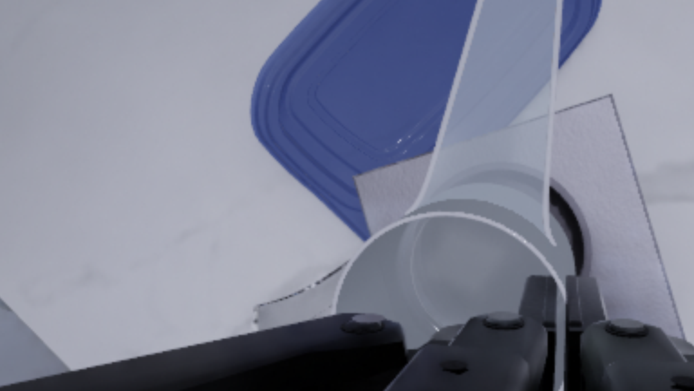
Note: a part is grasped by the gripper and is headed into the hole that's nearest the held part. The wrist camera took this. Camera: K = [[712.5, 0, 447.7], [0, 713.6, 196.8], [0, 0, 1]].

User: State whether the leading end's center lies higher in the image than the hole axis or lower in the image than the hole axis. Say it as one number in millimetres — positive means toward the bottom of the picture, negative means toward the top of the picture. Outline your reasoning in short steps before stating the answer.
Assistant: Leading end at [485, 269], hole at [500, 251]
Gap along the axis ≈ 22.0 mm
Pushed straight in, it lands at [496, 257]
Its miss has a component of 5.7 px toward the bottom of the picture
Scale that way ≈ 3.5 px/mm
Offset = 5.7 / 3.5 = 1.6 mm
Answer: 1.6
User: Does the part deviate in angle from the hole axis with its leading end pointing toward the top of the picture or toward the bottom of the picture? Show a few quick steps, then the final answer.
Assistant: Leading end at [485, 269]
30 mm back along its center line: [464, 306]
If it were straight, that would be at [464, 292]
The difference has a component of 13.8 px toward the bottom of the picture
At about 4.65 px/mm, that's 13.8 / 4.65 = 3.0 mm
Its tail end leans asin(3.0 / 30) = 6° that way, so its leading end points toward the top of the picture
Answer: up
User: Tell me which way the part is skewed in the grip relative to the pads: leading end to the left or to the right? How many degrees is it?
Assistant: 2 degrees right
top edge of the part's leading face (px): [484, 183]
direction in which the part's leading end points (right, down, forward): [0.19, -0.16, 0.97]
